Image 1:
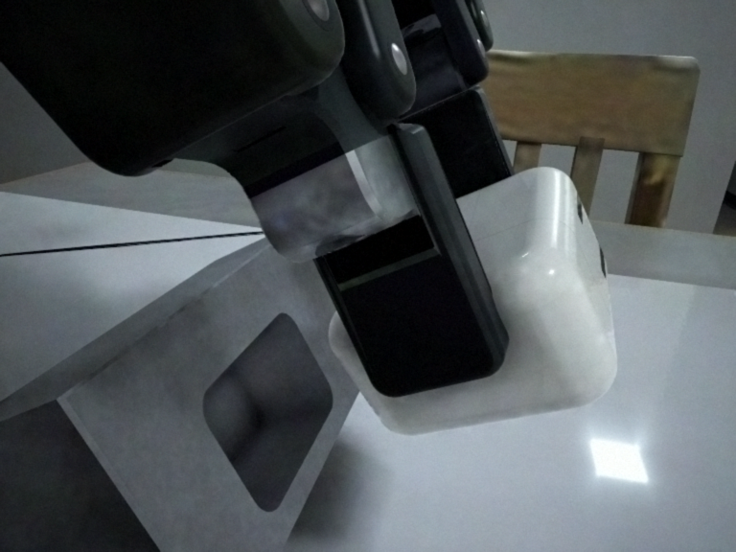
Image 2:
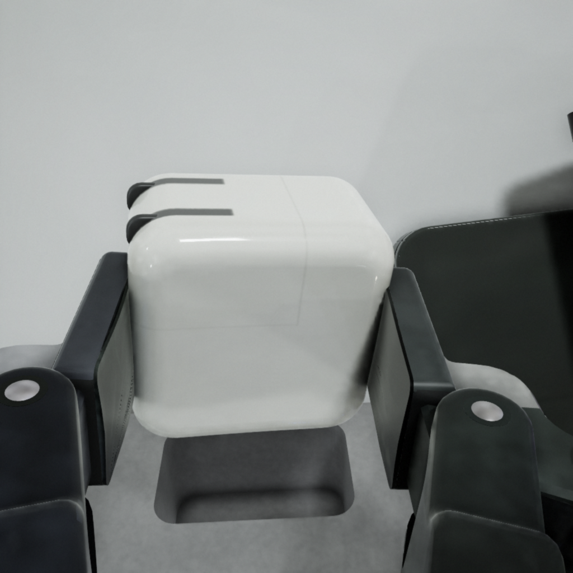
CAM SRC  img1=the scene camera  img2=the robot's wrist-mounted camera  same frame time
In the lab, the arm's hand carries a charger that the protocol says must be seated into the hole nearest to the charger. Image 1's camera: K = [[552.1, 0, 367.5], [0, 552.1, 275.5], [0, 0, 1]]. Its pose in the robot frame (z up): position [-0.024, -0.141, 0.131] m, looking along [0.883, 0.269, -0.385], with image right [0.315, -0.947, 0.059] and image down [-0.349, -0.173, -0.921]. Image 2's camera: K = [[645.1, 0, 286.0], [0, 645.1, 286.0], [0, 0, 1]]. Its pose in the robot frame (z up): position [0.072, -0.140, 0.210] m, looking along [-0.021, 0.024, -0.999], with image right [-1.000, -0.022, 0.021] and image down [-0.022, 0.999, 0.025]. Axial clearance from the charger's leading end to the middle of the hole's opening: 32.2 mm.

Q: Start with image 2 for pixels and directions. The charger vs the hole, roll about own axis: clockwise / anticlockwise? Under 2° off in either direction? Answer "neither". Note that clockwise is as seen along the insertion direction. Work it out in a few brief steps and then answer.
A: Across its leading end, its midline runs from [148, 399] to [332, 389]
Matched to the hole, that would run from [149, 389] to [335, 399]
So it's rolled about 9° anticlockwise
Final answer: anticlockwise

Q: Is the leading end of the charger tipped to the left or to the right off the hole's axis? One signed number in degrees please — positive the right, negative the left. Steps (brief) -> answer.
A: Leading end at [243, 394]
30 mm back along its center line: [254, 272]
If it were straight, that would be at [232, 272]
The difference has a component of 21.6 px to the right
At about 5.4 px/mm, that's 21.6 / 5.4 = 4.0 mm
Its rear end leans asin(4.0 / 30) = 8° that way, so its leading end points to the left
Final answer: -8

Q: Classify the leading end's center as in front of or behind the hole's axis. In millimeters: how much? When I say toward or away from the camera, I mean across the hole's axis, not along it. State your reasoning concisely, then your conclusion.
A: Image 2: leading end at [243, 394], hole at [254, 467]
Image 1: leading end at [379, 326], hole at [278, 400]
Let g be the gap along the axis, d the offset away from image 2's camera, and s the offset to the right in image 2
s ≈ -1.1 mm
In image 2 it looks 15.0 mm out along the axis: 0.67 g + 0.74 d = 15.0
In image 1 it looks -8.5 mm across the axis (down is positive): 0.88 d + 0.47 s = -8.5
Solving: g = 32.4 mm, d = -9.1 mm
Final answer: in front, 9.1 mm

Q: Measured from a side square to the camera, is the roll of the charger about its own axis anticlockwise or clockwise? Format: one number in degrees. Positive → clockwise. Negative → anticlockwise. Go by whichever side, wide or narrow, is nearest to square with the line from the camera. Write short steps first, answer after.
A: Across its leading end, its midline runs from [148, 399] to [332, 389]
Square to the camera, that would run from [150, 387] to [335, 401]
So it's rolled about 11° anticlockwise
Final answer: -11

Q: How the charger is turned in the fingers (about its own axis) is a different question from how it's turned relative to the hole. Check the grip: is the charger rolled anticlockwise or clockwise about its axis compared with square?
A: anticlockwise

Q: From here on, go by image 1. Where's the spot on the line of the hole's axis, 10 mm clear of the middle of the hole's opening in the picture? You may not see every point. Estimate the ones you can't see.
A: [313, 389]

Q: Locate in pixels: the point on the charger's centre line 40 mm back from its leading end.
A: [563, 271]

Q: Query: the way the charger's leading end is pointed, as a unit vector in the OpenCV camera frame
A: [-0.82, 0.29, 0.49]

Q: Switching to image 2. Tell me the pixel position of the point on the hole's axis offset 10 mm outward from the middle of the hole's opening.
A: [252, 438]

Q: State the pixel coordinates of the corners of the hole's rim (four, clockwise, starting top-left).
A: [166, 427], [342, 419], [357, 514], [150, 525]

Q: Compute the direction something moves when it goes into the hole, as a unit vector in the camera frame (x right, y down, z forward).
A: [0.03, 0.85, 0.53]

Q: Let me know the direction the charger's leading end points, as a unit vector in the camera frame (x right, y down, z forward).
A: [-0.10, 0.85, 0.52]

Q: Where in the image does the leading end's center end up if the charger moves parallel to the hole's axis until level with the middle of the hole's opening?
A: [252, 497]

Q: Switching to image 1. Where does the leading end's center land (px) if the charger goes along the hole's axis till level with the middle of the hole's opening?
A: [261, 368]
